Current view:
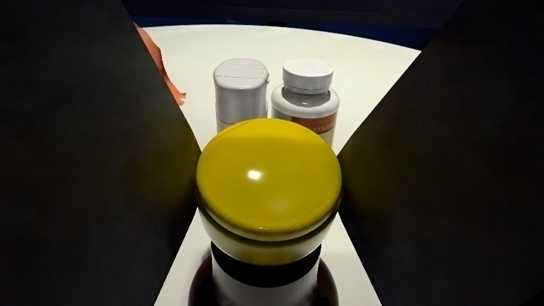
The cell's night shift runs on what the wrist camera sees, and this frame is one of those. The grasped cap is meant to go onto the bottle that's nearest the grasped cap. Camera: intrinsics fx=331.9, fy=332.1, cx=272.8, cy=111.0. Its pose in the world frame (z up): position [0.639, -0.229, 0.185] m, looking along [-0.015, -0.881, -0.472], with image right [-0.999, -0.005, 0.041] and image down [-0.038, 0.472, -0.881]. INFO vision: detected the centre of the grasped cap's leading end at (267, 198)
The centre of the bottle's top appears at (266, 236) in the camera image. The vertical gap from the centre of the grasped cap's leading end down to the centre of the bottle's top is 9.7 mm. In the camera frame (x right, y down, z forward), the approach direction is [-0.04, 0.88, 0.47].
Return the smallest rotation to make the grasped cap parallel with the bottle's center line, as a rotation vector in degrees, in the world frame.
[13, 1, 0]
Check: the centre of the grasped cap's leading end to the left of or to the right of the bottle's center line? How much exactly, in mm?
0 mm
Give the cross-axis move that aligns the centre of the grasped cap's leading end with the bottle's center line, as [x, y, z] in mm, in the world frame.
[-0.2, 5.3, 0.0]
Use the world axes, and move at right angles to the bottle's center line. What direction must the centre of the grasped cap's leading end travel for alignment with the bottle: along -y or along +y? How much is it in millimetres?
5 mm +y
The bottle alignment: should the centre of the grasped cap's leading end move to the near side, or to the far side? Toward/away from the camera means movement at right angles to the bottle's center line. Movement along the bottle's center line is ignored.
Near side
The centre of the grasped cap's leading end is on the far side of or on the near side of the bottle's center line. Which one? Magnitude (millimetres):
5 mm to the far side
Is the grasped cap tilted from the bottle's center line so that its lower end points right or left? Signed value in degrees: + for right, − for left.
-1
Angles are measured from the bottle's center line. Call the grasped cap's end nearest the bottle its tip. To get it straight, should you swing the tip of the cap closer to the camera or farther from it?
closer
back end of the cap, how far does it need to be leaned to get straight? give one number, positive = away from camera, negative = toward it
+13°
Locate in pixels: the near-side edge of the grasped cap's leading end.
(263, 266)
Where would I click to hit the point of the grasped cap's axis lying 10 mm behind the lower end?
(268, 177)
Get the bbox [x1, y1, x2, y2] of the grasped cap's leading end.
[199, 149, 333, 266]
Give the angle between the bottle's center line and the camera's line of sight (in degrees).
41
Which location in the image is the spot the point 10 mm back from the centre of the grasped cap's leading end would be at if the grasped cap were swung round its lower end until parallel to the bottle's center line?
(268, 172)
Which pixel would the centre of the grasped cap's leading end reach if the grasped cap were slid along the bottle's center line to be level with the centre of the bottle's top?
(266, 222)
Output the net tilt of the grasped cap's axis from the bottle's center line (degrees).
13
